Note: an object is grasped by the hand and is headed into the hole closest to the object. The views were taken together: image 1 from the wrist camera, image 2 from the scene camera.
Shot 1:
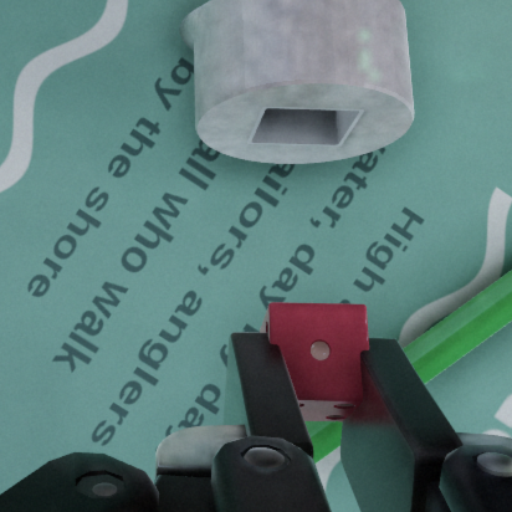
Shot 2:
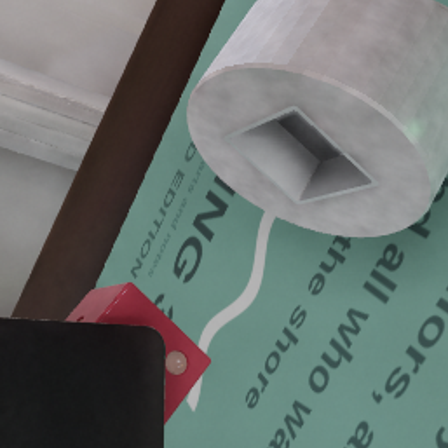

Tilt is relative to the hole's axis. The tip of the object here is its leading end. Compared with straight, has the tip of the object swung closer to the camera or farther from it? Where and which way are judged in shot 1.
farther
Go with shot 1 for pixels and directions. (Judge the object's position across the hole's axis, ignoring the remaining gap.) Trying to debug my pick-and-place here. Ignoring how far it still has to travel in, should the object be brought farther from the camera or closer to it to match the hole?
Farther
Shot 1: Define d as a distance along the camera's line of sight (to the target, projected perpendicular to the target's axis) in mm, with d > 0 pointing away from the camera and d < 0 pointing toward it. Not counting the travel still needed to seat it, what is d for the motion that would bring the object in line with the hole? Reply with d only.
5.4
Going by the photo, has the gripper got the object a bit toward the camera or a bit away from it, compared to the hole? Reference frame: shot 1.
A bit toward the camera, 5.4 mm.
